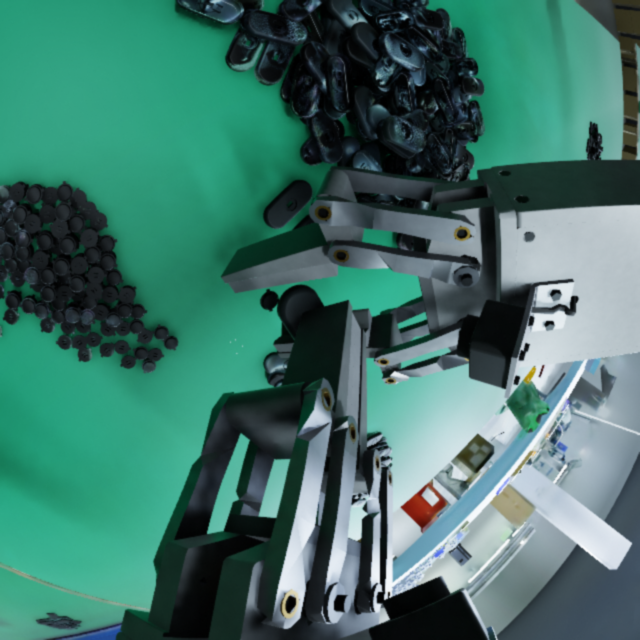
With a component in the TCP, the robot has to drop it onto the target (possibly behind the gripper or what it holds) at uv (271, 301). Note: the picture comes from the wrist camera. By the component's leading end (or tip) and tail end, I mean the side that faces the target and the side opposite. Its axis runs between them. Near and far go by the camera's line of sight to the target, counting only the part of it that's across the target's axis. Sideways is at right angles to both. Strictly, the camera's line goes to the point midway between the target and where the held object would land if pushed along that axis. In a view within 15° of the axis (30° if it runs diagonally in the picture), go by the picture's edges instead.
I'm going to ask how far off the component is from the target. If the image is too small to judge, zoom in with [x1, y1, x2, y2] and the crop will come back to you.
[230, 240, 360, 370]
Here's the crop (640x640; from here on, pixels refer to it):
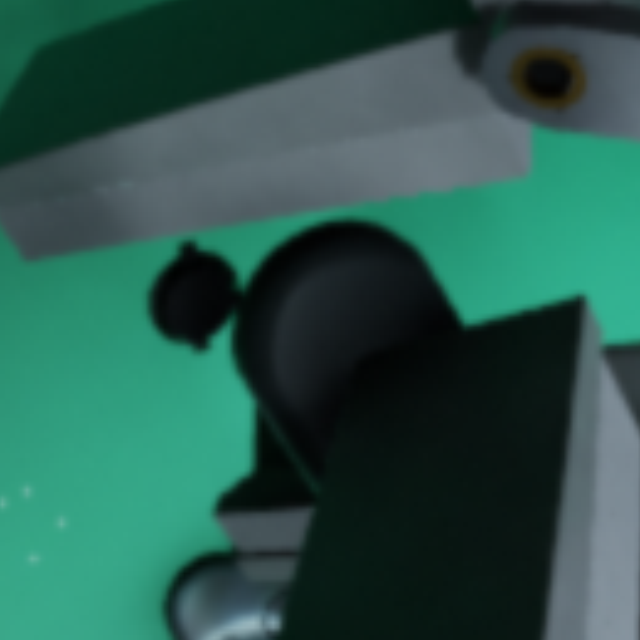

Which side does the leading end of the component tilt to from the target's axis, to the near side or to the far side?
far side

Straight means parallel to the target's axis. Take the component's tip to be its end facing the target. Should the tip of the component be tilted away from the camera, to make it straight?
No

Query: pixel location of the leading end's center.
(388, 413)

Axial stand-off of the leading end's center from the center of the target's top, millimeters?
35 mm

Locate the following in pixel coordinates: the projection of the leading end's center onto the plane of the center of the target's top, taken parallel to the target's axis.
(234, 283)

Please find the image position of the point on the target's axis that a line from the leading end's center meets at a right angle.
(351, 439)
